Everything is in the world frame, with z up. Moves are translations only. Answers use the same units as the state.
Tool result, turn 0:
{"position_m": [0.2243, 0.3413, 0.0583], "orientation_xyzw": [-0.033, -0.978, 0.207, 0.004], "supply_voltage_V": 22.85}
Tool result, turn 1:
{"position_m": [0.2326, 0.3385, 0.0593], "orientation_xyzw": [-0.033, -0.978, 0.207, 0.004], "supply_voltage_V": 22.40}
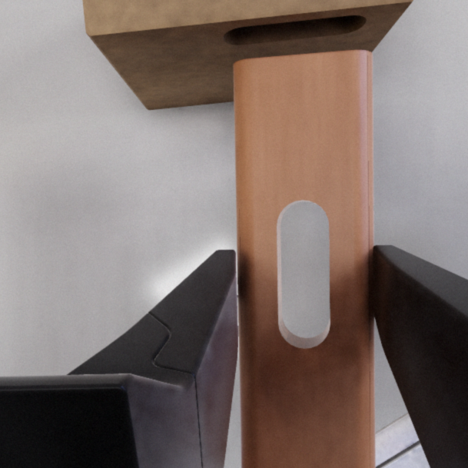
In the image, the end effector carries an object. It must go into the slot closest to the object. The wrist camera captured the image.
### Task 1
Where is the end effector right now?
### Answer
[0.2326, 0.3385, 0.0593]
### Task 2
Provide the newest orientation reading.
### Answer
[-0.033, -0.978, 0.207, 0.004]
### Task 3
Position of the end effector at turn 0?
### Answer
[0.2243, 0.3413, 0.0583]
